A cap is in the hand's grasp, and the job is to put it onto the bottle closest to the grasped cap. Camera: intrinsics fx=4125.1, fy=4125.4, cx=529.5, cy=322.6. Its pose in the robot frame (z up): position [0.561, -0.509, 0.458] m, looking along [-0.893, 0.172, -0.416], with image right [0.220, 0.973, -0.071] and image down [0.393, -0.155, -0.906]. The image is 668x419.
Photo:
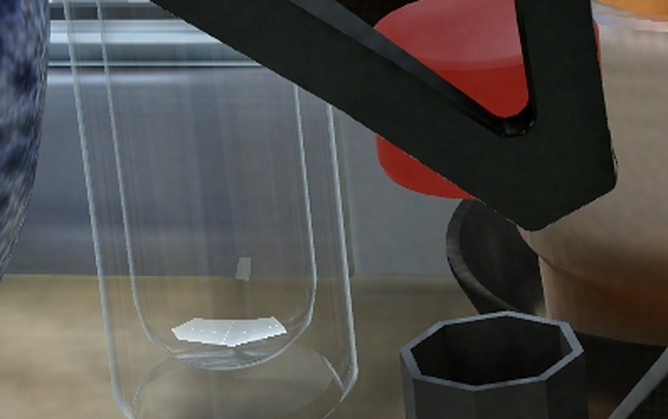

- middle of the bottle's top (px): (490, 350)
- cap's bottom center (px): (493, 158)
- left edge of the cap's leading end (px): (380, 168)
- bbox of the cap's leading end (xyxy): [380, 114, 605, 204]
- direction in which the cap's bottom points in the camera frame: [0.08, 0.90, 0.42]
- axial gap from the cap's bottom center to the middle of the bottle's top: 29.3 mm
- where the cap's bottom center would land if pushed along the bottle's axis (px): (508, 349)
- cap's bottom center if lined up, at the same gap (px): (475, 159)
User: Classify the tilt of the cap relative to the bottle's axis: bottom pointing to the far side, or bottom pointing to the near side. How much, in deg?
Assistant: 0.5° to the far side
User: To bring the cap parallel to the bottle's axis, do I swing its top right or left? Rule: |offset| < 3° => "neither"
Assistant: neither
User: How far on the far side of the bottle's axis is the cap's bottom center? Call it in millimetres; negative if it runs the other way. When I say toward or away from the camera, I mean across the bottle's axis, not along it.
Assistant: -0.1
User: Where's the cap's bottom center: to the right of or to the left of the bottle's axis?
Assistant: right
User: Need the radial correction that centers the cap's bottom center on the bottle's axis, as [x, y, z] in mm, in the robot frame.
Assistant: [-0.6, -2.4, 0.0]
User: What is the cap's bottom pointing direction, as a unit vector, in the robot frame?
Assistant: [-0.01, 0.01, -1.00]
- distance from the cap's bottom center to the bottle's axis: 2.5 mm
